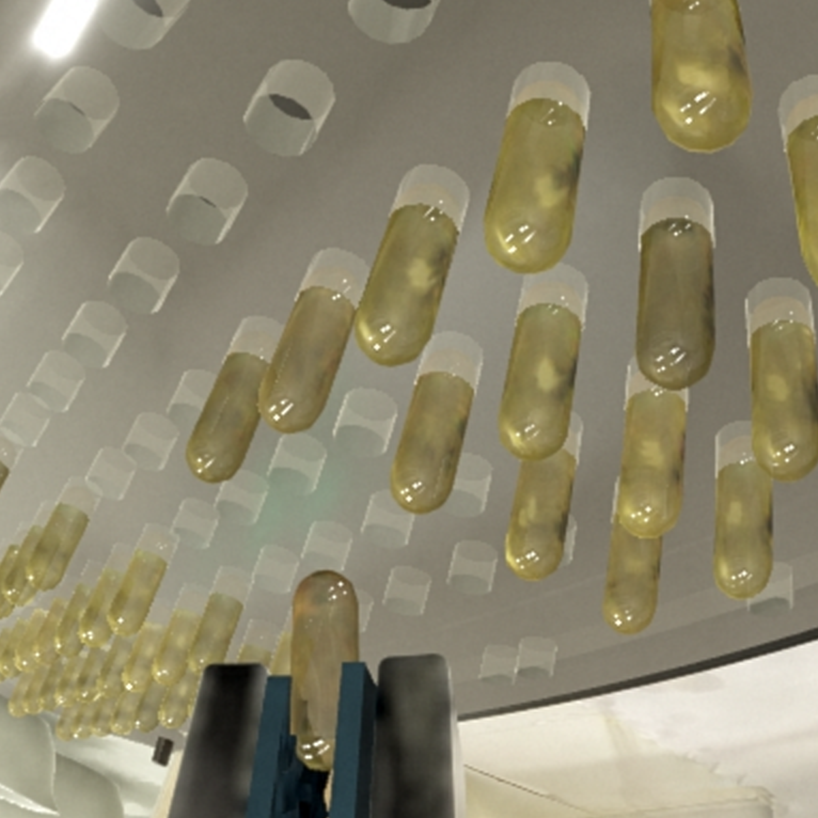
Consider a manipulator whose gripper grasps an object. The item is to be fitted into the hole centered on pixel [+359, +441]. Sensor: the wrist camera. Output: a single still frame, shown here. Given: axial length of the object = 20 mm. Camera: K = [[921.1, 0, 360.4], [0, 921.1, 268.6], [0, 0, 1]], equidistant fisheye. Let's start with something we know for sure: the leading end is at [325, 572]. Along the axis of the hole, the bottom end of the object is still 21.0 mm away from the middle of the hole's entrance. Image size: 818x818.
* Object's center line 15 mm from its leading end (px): [325, 722]
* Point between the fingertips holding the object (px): [339, 723]
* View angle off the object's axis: 64°
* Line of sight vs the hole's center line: 57°
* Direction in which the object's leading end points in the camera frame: [-0.02, -0.71, 0.71]
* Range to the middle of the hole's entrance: 10.6 cm
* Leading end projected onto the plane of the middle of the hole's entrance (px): [378, 403]
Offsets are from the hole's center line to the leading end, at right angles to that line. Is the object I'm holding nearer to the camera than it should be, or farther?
It's nearer than it should be.
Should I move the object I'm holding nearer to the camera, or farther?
I should move it farther.
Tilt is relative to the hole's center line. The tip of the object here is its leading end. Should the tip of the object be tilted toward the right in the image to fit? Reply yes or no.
yes
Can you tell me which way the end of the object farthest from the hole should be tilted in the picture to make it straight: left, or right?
Left
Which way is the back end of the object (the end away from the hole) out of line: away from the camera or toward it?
Toward it
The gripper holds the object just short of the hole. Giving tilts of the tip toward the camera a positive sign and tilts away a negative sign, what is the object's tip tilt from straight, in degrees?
-3°
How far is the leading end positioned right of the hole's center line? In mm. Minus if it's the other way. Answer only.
1
